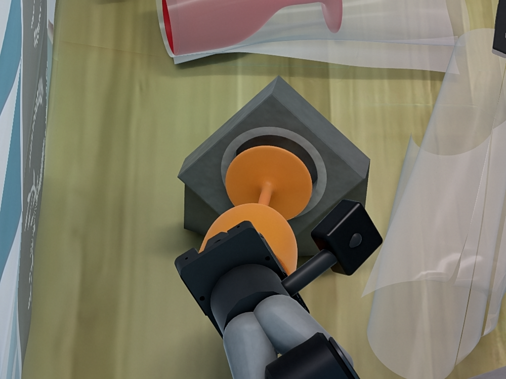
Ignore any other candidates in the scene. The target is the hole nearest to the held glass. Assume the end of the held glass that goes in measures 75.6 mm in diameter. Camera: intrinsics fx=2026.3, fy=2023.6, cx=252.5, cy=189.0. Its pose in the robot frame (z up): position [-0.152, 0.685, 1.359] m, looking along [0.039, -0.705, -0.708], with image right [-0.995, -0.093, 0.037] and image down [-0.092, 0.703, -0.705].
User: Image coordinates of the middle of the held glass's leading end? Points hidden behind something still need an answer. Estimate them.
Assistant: (268, 183)
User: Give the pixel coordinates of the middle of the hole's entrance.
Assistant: (273, 174)
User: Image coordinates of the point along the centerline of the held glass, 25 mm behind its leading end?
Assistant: (265, 197)
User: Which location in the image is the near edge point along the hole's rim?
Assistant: (286, 137)
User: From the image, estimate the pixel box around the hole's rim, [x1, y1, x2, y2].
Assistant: [230, 134, 317, 212]
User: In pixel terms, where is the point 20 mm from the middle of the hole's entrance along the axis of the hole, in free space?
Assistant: (269, 185)
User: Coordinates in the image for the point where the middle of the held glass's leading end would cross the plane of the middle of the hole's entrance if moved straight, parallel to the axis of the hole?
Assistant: (271, 176)
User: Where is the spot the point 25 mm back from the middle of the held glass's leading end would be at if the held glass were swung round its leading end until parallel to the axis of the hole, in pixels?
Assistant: (263, 198)
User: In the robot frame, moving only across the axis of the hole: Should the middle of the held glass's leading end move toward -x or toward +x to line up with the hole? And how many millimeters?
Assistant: 1.7 mm -x
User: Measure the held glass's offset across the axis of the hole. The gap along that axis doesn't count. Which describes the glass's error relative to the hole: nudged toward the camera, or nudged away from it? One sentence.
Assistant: It's nudged away from the camera.
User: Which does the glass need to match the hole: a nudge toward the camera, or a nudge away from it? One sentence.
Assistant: It needs a nudge toward the camera.
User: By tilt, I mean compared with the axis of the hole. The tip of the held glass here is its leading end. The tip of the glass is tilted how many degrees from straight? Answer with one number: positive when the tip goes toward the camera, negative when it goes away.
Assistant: -1.9°
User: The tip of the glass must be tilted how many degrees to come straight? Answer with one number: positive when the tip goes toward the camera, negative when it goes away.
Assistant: +1.9°
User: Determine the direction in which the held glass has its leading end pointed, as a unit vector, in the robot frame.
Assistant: [-0.06, -0.96, -0.27]
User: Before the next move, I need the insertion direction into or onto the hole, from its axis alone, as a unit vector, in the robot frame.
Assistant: [-0.10, -0.96, -0.24]
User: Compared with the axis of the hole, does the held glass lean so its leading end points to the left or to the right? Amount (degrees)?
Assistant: 1.9° left
